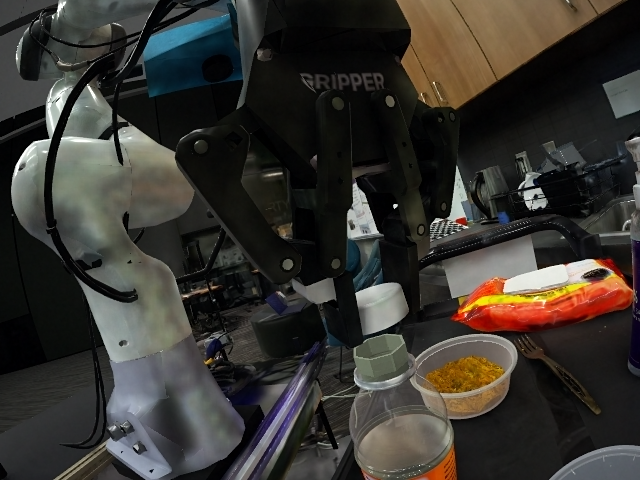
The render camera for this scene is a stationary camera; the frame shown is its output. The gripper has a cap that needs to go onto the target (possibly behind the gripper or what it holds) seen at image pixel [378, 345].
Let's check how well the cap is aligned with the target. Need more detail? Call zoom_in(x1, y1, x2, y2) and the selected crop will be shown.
zoom_in(340, 240, 460, 360)
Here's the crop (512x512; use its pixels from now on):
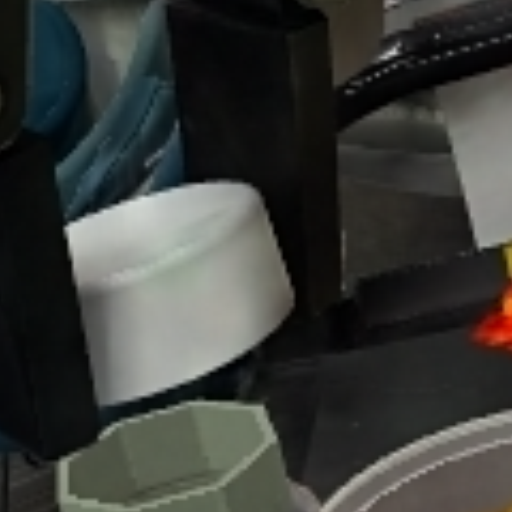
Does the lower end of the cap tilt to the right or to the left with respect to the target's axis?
Right
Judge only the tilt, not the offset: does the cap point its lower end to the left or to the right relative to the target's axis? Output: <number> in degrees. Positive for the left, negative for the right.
-4
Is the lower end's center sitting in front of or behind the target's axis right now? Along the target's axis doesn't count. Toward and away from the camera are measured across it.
In front
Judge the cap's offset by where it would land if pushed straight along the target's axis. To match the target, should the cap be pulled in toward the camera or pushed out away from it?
Pushed out
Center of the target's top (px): (164, 452)
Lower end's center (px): (153, 341)
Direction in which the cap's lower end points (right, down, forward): [0.35, 0.93, -0.01]
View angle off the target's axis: 65 degrees
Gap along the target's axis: 15.5 mm
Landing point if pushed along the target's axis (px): (184, 455)
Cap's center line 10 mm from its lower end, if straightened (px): (132, 263)
